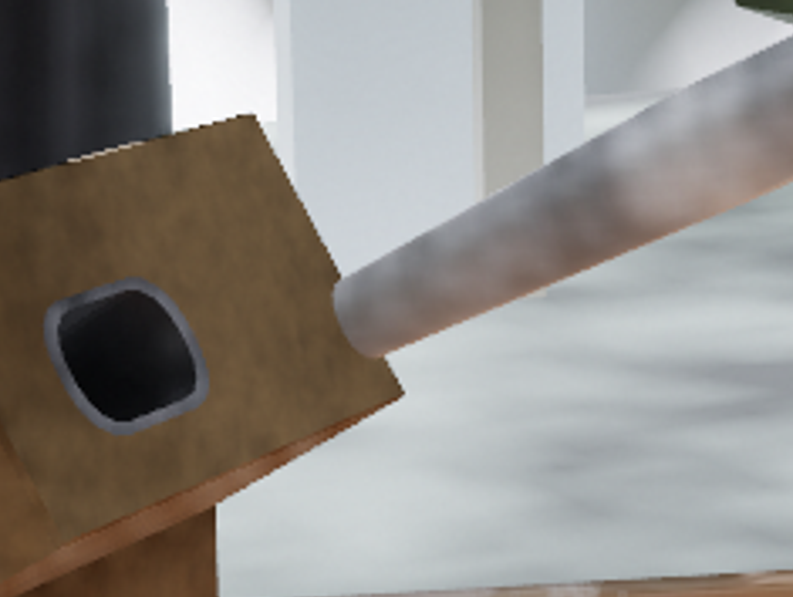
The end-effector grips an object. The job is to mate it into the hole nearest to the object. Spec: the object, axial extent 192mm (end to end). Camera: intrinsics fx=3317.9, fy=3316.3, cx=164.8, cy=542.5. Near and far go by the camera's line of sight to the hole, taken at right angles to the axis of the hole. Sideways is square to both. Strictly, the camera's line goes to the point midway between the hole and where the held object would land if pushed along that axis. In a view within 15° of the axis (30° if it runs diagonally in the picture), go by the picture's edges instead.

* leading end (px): (376, 311)
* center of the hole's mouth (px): (128, 354)
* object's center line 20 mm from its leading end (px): (603, 201)
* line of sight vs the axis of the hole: 55.5°
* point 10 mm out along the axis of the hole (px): (230, 290)
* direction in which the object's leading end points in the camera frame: [-0.69, 0.31, 0.65]
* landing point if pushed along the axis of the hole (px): (210, 411)
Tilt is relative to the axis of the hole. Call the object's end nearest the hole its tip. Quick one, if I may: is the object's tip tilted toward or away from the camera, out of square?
Away
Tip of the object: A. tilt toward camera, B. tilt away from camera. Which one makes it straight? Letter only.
A
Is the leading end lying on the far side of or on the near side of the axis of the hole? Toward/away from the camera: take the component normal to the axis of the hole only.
far side
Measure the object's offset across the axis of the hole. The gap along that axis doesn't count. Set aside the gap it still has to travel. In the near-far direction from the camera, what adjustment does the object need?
Move it nearer the camera.
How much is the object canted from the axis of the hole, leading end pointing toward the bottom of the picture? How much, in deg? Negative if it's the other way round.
-4.1
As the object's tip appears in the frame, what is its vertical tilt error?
Tip tilted up
